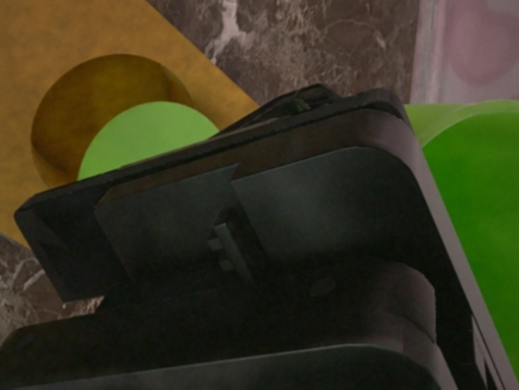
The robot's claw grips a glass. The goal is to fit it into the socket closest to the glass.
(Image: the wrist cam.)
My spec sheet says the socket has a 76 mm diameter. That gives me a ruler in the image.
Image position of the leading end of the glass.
(159, 187)
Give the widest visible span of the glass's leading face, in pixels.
174 px
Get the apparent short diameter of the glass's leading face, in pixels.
155 px
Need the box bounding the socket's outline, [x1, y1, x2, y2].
[30, 54, 196, 212]
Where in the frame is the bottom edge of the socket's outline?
(120, 211)
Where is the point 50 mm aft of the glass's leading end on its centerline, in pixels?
(216, 207)
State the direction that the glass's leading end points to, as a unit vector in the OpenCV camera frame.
[-0.46, -0.03, 0.89]
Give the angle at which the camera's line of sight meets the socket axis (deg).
25°
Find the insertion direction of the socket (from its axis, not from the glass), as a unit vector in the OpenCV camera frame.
[-0.34, -0.31, 0.89]
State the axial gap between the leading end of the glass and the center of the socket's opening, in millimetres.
20.1 mm
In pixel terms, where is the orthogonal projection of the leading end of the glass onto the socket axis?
(128, 153)
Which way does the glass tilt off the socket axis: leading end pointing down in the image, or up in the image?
down
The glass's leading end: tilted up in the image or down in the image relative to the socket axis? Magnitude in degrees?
down, 16°
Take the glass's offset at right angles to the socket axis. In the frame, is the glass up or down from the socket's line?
It's down from the line in the frame.
